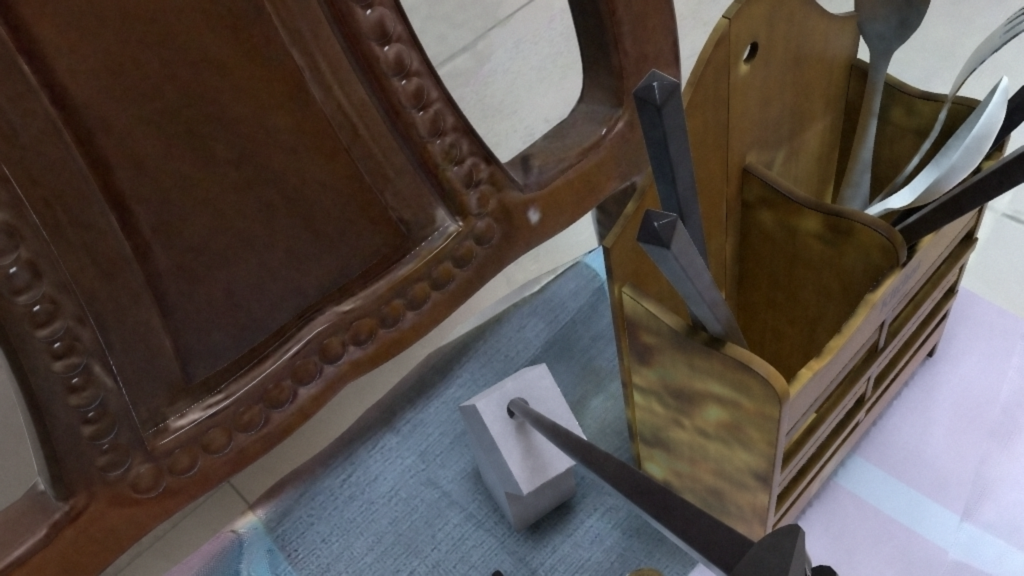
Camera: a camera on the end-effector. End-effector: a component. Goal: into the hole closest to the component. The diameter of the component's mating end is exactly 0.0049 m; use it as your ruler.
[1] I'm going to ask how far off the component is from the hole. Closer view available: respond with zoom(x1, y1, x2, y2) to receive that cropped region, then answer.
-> zoom(460, 350, 560, 450)
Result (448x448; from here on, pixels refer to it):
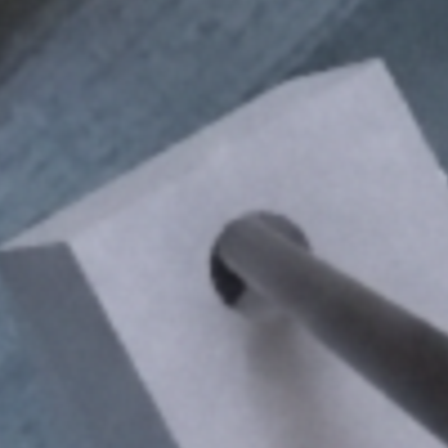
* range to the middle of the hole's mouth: 33.8 cm
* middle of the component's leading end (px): [242, 243]
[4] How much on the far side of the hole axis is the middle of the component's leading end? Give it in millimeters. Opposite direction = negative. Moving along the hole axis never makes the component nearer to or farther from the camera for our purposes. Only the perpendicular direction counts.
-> -1.8
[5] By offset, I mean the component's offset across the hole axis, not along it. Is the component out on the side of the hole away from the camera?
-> No
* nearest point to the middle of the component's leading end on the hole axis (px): [265, 265]
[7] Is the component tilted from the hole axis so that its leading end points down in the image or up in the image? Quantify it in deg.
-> 8° up
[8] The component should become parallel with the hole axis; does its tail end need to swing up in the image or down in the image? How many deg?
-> 8° up
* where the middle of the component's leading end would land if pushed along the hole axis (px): [239, 243]
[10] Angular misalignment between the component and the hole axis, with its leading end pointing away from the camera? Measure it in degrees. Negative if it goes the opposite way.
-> 6
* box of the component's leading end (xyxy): [215, 216, 268, 270]
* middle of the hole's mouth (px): [262, 265]
